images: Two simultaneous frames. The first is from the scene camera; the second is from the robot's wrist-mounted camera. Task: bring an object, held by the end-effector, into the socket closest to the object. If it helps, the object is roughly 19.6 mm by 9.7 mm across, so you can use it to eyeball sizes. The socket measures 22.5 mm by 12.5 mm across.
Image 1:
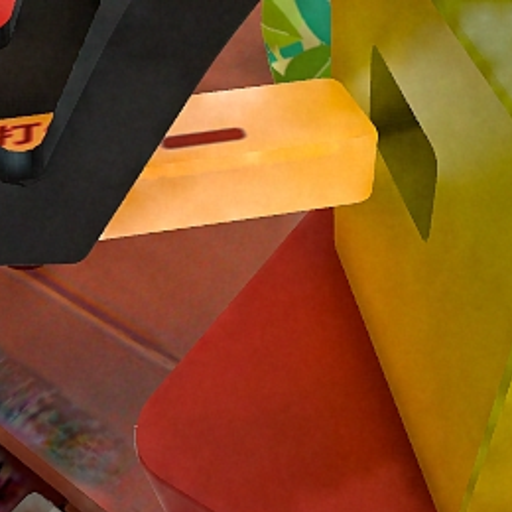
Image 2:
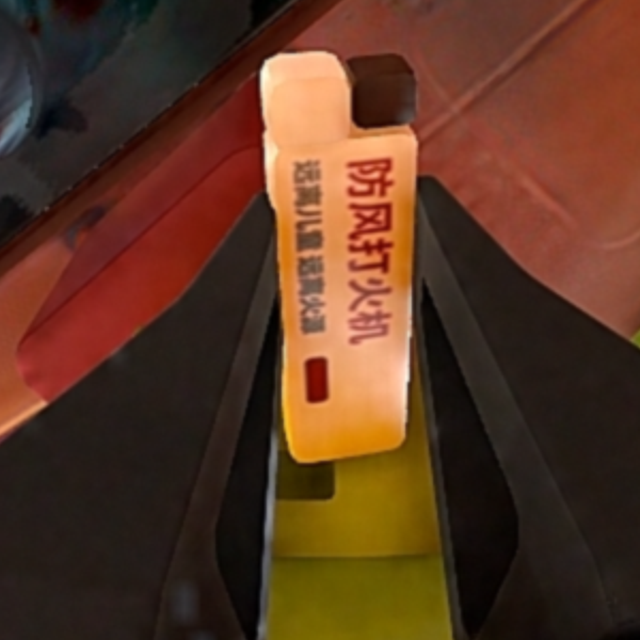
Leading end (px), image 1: (357, 135)
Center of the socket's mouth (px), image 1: (399, 142)
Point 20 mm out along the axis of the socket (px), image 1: (228, 183)
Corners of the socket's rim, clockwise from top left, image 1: (371, 38), (439, 159), (427, 249), (368, 130)
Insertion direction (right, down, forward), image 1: [0.97, -0.23, -0.03]
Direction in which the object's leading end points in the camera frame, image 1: [0.98, -0.16, 0.08]
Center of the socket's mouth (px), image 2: (267, 474)
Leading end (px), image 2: (344, 440)
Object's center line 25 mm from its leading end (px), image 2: (342, 339)
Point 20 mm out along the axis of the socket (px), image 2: (260, 385)
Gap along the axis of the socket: 1.1 mm
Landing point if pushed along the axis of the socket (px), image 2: (344, 444)
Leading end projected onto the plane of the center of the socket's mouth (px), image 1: (365, 133)

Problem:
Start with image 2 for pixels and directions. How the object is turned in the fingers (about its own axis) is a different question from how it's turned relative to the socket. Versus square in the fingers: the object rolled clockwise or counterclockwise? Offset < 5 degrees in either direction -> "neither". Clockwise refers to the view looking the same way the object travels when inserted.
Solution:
Counterclockwise

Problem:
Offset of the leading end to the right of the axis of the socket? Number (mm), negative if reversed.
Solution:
13.2

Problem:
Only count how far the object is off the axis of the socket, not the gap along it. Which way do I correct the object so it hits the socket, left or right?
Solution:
left

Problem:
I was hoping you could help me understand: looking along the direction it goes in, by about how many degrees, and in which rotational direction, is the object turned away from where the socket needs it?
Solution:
11° counterclockwise

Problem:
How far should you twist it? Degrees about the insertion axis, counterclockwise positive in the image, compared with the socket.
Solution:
-11

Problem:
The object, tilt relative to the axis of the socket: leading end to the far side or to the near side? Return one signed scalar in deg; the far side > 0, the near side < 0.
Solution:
7

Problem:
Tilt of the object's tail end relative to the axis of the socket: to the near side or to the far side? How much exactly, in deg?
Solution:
7 degrees to the near side

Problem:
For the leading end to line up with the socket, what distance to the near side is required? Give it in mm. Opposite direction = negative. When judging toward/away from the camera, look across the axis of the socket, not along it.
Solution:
7.2

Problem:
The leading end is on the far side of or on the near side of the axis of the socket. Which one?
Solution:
Far side
